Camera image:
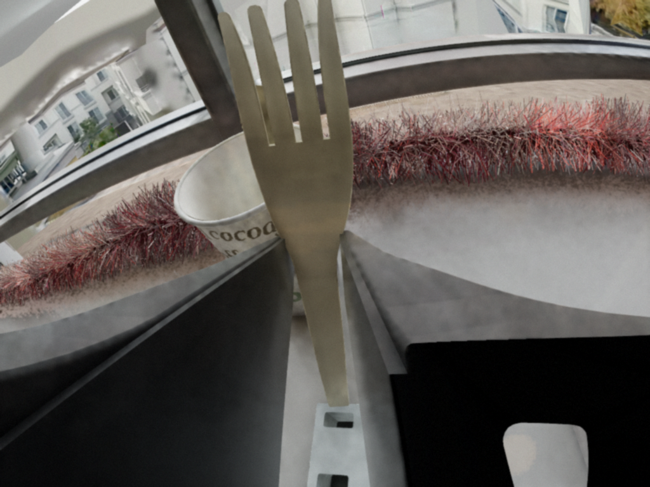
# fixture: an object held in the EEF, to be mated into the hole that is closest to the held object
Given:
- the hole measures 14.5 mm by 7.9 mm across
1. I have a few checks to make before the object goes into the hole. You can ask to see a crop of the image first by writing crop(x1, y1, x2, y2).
crop(290, 350, 390, 450)
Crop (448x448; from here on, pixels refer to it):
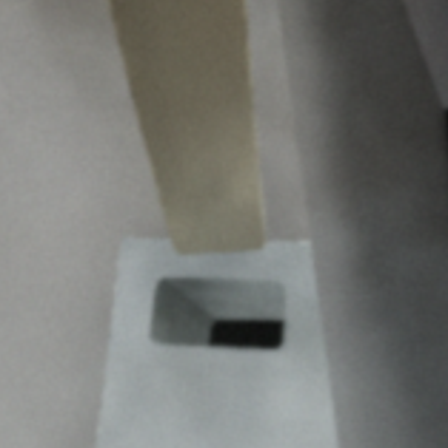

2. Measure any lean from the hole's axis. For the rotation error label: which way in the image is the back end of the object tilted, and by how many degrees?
Right, 9°

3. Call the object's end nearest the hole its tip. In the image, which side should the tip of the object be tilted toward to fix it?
Right

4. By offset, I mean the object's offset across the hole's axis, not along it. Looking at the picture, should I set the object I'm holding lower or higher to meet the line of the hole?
lower

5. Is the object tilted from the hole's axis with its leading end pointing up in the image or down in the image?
Down

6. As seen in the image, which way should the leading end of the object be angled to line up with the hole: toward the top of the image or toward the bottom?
top

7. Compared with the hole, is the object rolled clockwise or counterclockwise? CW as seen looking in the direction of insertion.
Counterclockwise

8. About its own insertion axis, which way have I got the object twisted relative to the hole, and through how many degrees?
Counterclockwise, through 8 degrees.

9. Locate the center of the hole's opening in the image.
[217, 312]

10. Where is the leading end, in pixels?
[220, 239]

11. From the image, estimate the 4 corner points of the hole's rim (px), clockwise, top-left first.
[155, 275], [287, 280], [282, 349], [148, 343]

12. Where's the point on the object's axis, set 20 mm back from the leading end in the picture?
[205, 157]

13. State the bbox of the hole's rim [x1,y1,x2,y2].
[148, 275, 287, 349]

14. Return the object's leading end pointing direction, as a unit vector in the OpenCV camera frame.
[0.10, 0.78, 0.62]

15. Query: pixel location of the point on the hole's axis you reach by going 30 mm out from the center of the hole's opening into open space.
[142, 252]

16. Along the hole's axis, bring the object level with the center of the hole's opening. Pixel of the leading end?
[235, 255]

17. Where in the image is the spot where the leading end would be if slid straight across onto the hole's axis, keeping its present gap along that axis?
[201, 299]
